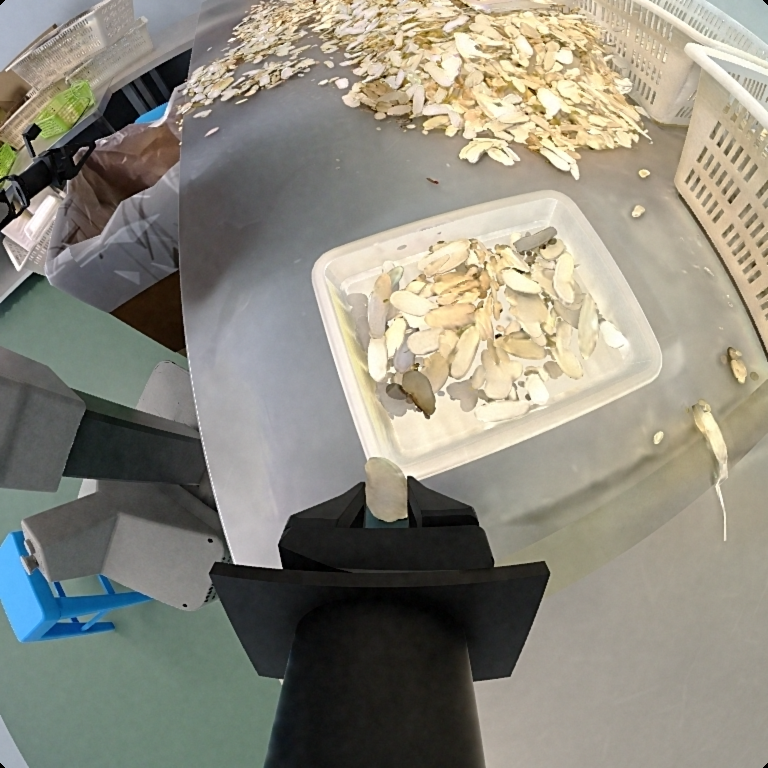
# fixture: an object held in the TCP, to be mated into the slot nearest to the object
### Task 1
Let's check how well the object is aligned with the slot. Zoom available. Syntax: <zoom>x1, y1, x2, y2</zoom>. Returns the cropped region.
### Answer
<zoom>300, 390, 460, 550</zoom>
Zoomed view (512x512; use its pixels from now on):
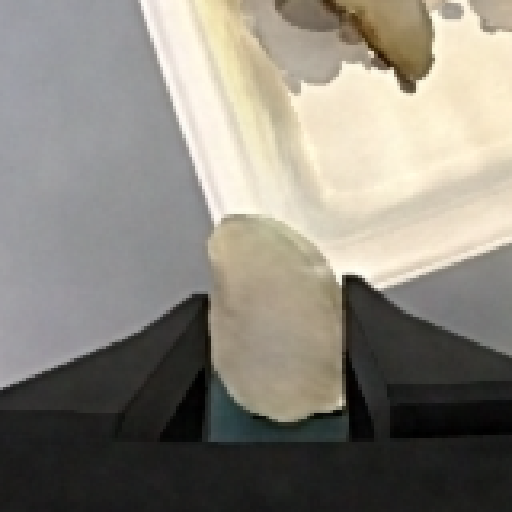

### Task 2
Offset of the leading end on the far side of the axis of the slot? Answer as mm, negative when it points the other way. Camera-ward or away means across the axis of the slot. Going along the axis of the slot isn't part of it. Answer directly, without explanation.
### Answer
-2.4

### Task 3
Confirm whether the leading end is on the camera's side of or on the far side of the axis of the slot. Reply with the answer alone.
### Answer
camera's side

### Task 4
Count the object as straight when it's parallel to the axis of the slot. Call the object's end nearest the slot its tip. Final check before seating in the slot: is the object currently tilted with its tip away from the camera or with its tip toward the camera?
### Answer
It is tilted with its tip 12° away from the camera.

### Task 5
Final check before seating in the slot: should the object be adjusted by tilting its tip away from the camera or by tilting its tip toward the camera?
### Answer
It should be adjusted by tilting its tip 12° toward the camera.

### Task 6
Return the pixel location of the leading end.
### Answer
(295, 419)

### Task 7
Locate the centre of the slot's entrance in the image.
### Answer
(324, 410)

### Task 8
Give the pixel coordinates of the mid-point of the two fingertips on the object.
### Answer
(276, 316)

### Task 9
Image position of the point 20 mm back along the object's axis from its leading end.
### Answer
(279, 340)

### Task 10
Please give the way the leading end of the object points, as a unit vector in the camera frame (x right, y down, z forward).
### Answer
[0.15, 0.89, 0.43]

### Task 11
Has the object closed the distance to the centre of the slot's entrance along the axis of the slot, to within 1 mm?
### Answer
yes

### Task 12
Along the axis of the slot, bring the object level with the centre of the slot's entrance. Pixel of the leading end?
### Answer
(296, 423)

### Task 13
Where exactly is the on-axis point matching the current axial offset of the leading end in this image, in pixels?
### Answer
(323, 407)
